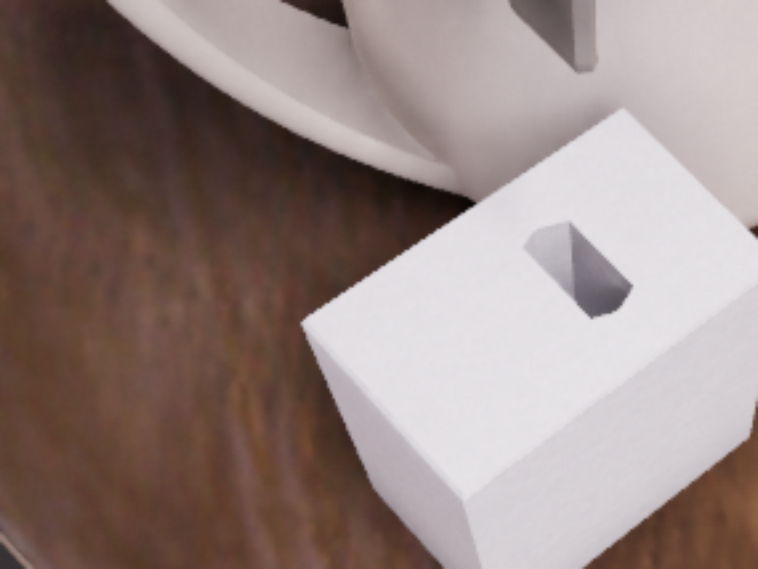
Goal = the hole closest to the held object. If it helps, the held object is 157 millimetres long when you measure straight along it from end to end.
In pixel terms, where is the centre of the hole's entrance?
[578, 267]
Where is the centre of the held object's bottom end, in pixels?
[554, 38]
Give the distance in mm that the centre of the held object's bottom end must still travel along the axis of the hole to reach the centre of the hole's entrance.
28.4 mm
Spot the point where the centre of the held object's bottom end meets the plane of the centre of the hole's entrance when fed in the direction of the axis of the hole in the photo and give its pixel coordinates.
[569, 246]
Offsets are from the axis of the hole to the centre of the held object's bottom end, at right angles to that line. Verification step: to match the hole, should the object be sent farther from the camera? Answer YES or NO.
NO
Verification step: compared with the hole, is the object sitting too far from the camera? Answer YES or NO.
YES
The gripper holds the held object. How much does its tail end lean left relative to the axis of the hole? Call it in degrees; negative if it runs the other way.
-3
